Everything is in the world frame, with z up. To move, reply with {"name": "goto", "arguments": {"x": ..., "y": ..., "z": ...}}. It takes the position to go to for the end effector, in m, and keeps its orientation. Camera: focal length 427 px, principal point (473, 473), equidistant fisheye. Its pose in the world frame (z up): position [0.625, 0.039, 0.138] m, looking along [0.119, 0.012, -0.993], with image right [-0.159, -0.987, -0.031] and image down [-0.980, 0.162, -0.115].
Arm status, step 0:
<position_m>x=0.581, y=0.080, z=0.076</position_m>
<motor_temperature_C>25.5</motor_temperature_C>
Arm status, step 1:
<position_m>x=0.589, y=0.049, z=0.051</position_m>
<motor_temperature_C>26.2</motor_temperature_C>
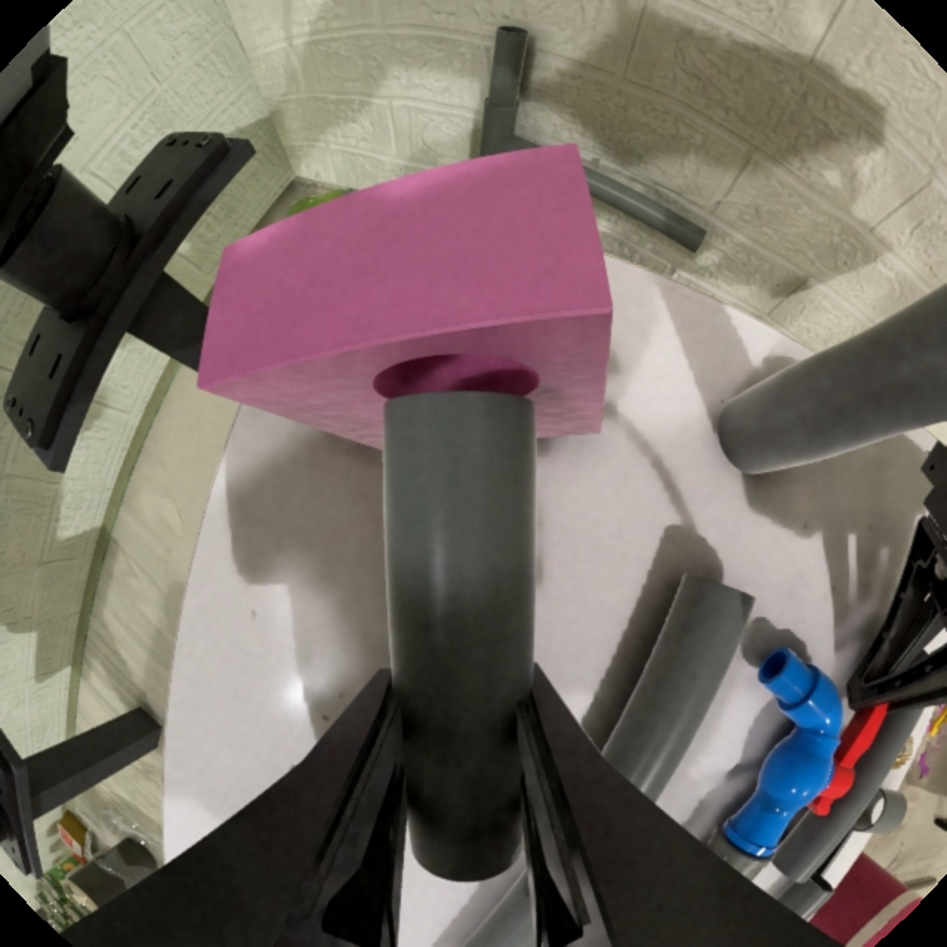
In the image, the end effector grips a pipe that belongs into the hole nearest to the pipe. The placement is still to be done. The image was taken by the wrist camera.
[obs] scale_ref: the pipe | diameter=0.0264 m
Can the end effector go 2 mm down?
{"name": "goto", "arguments": {"x": 0.589, "y": 0.049, "z": 0.049}}
